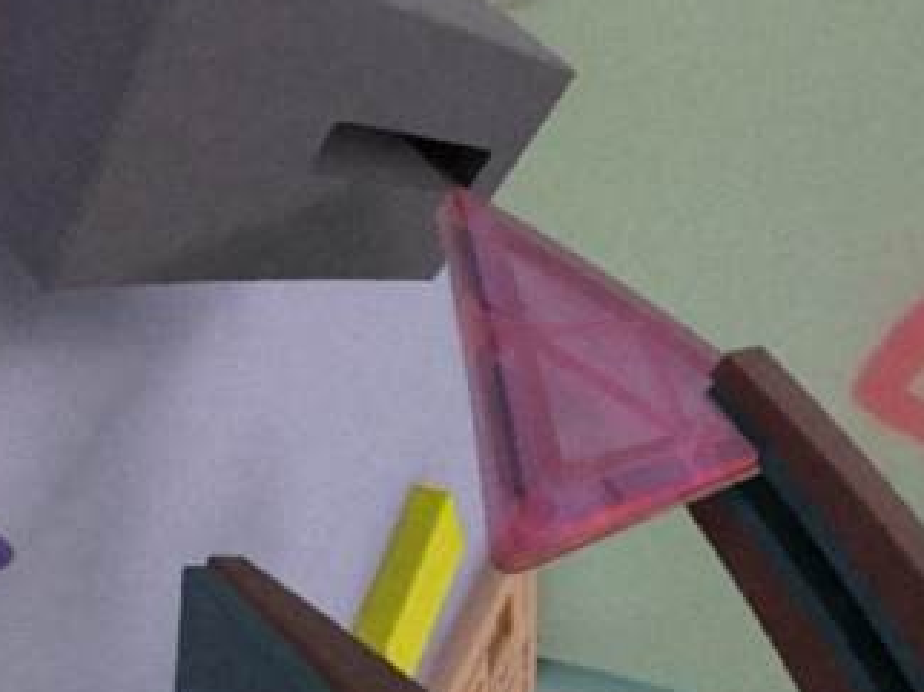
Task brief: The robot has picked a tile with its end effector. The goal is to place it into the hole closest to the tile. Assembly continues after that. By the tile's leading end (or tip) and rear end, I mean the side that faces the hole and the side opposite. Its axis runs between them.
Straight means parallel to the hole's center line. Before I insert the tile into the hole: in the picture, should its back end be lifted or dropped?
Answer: Dropped

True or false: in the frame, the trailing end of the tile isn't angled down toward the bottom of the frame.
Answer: True

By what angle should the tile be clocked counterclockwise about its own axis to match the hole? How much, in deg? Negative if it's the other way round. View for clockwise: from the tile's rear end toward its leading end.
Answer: -1

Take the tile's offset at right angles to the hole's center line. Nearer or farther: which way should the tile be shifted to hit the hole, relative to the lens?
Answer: Farther

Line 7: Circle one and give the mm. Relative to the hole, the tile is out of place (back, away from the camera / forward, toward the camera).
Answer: Forward, toward the camera, 2.2 mm
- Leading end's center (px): (446, 200)
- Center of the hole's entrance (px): (408, 160)
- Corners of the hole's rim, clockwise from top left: (335, 120), (493, 151), (464, 194), (304, 175)
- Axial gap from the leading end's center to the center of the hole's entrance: 9.9 mm
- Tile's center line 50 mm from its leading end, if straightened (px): (687, 482)
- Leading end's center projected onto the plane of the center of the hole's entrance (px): (401, 156)
